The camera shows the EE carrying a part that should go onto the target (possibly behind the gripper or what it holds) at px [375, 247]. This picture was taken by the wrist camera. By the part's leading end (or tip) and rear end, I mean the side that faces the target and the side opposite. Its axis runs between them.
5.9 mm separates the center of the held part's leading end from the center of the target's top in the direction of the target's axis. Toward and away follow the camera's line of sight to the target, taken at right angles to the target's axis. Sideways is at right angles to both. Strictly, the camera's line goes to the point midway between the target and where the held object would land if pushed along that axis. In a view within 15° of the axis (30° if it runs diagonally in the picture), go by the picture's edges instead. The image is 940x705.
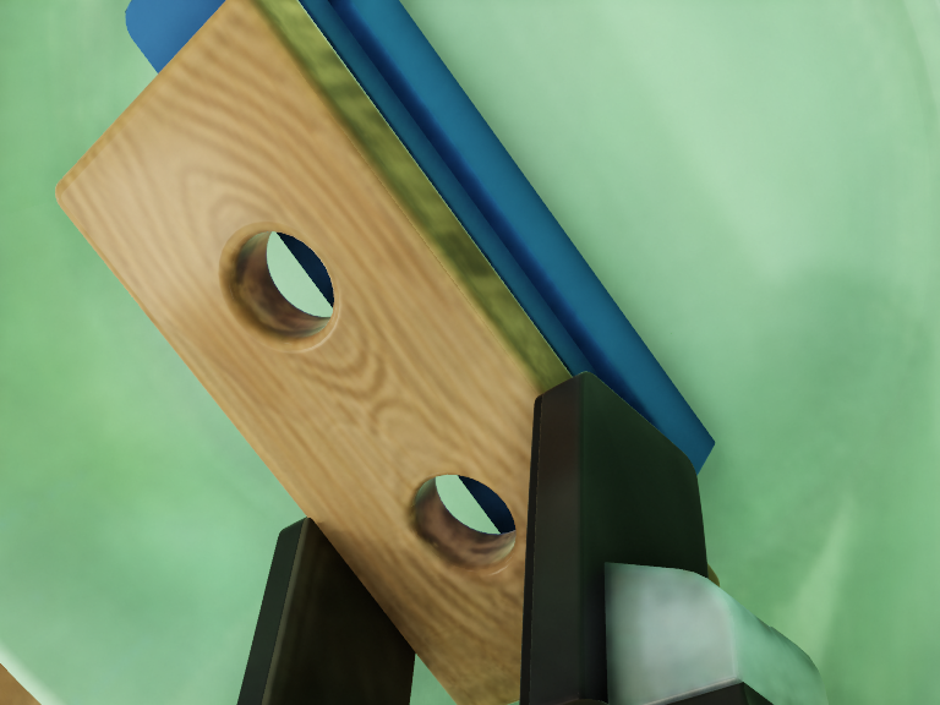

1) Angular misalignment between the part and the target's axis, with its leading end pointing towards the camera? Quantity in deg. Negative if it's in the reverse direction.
-8

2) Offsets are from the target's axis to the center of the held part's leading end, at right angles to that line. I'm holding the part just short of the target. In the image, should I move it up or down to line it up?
up

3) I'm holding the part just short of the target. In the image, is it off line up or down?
down

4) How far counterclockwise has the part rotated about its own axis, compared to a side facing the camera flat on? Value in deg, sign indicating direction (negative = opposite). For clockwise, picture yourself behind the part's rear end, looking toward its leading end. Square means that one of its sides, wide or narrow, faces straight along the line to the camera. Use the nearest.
-11

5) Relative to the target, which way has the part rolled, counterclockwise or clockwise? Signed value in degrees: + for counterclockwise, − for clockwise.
-2

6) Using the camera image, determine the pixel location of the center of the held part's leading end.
[400, 373]

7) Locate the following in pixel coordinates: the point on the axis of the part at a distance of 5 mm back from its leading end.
[383, 390]

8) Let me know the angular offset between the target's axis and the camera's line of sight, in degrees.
41

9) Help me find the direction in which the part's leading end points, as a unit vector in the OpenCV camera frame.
[0.35, -0.40, 0.84]

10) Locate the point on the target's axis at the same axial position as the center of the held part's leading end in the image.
[348, 263]

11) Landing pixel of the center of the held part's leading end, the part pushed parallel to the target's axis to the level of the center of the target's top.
[424, 353]
